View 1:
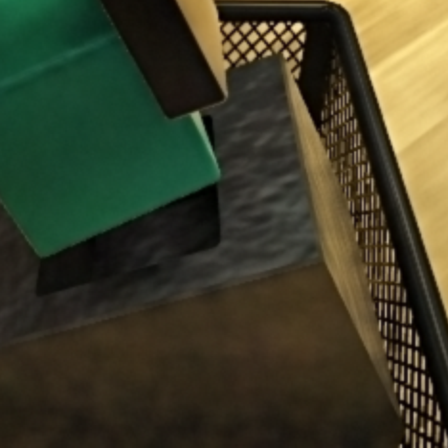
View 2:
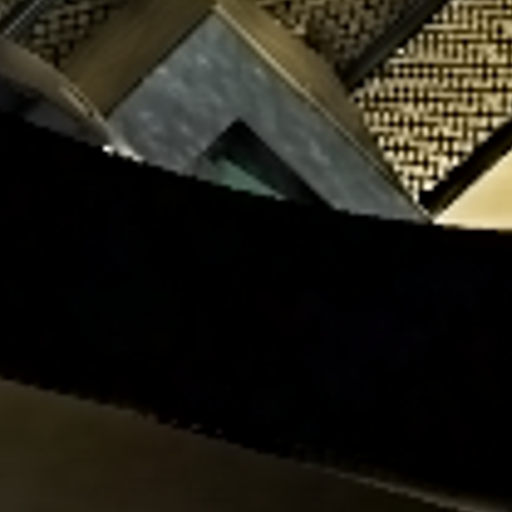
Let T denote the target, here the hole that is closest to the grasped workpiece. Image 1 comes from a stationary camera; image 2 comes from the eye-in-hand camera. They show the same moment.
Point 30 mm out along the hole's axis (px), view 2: [240, 263]
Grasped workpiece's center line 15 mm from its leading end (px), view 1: [71, 79]
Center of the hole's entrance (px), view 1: [129, 199]
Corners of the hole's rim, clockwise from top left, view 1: [57, 163], [212, 113], [221, 245], [33, 298]
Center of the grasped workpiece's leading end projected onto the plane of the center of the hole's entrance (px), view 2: [240, 242]
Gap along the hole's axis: 0.0092 m
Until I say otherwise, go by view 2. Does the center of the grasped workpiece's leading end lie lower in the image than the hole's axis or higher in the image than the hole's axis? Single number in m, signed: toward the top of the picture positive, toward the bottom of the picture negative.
-0.0039
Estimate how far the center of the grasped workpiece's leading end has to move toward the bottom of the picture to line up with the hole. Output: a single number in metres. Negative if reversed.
-0.0039
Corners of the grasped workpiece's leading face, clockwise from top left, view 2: [221, 154], [344, 236], [260, 350], [137, 272]
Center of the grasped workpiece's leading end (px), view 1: [120, 161]
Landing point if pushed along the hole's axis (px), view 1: [146, 206]
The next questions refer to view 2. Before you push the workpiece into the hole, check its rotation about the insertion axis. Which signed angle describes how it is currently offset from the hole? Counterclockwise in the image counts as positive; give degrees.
+10°
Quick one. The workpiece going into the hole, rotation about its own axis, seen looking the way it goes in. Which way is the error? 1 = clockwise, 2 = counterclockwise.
2
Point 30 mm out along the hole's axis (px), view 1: [34, 40]
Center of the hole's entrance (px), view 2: [239, 222]
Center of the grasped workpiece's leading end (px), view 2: [241, 255]
